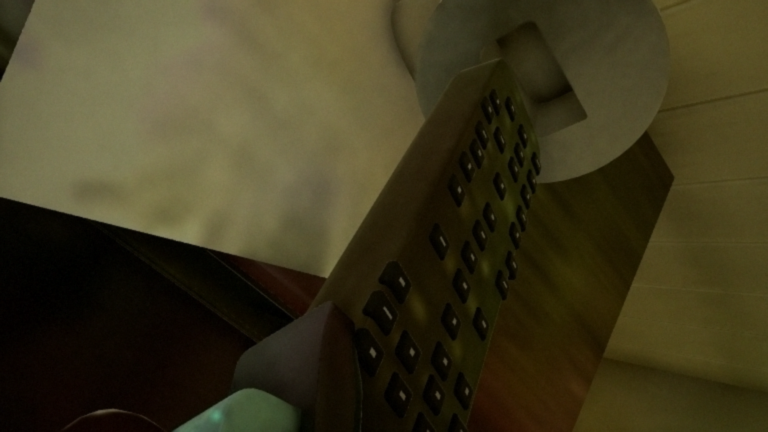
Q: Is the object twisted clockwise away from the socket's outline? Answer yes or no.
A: Yes
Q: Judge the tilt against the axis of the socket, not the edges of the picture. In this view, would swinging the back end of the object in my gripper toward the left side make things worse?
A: Yes
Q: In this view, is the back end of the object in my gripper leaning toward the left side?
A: Yes
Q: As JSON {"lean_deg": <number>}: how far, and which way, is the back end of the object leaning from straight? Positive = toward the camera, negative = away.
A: {"lean_deg": -2}
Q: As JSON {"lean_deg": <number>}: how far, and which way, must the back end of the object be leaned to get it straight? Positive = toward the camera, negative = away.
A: {"lean_deg": 2}
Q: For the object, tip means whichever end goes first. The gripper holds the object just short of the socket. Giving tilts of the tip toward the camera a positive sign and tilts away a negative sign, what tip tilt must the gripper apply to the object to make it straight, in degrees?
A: -2°
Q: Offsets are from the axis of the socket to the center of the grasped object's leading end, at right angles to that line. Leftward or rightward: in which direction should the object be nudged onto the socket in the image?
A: Rightward
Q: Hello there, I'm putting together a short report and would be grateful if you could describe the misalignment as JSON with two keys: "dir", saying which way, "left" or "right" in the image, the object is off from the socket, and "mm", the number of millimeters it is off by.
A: {"dir": "left", "mm": 8.9}
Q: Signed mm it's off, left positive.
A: 8.9 mm
